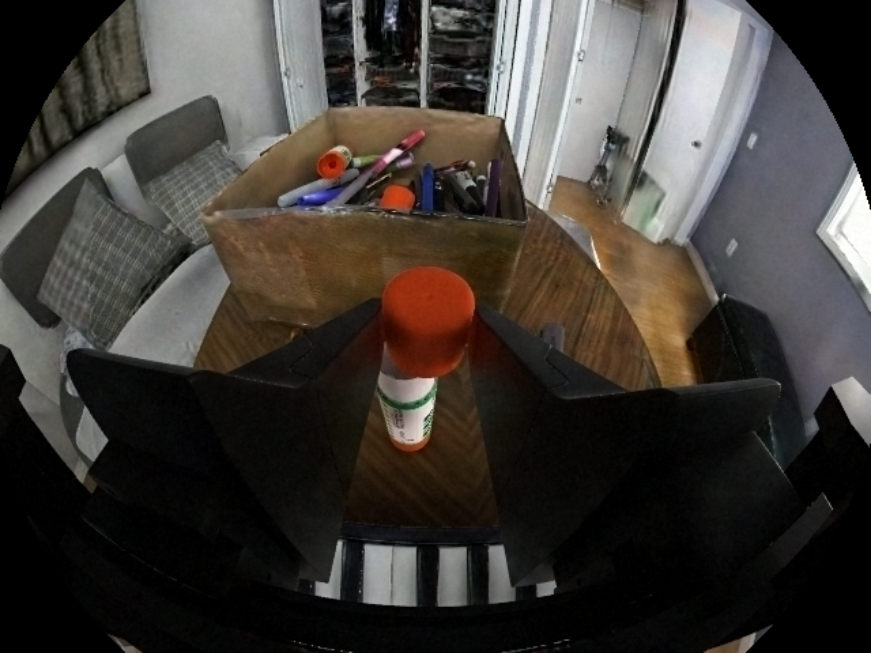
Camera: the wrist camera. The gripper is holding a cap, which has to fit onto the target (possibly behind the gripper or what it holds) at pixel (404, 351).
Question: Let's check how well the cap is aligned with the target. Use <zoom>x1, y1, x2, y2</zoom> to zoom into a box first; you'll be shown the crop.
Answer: <zoom>340, 260, 520, 440</zoom>
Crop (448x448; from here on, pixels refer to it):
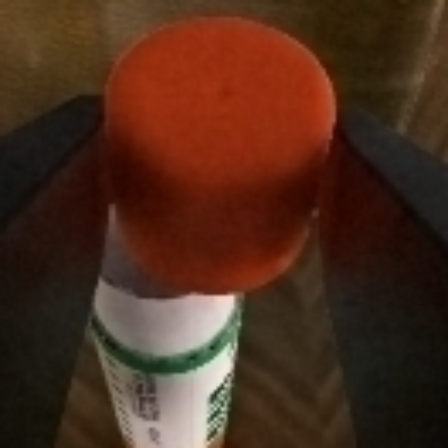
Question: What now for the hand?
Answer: Shift the cap 7 mm left and 2 mm to the far side. Then slide it straight on.
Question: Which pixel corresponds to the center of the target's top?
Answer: [160, 227]
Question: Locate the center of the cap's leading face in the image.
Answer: [213, 209]
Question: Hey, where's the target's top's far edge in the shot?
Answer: [161, 162]
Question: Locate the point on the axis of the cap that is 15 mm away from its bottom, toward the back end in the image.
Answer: [217, 137]
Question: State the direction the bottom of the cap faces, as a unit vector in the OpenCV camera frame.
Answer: [-0.06, 0.60, 0.80]
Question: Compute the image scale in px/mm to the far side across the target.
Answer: 6.0
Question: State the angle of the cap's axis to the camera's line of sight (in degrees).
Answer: 33.8
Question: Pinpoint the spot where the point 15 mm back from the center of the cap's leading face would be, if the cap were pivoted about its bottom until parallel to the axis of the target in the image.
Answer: [216, 138]
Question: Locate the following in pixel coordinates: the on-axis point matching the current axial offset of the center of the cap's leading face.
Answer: [158, 196]
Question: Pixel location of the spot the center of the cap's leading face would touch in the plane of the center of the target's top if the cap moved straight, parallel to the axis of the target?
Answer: [211, 240]
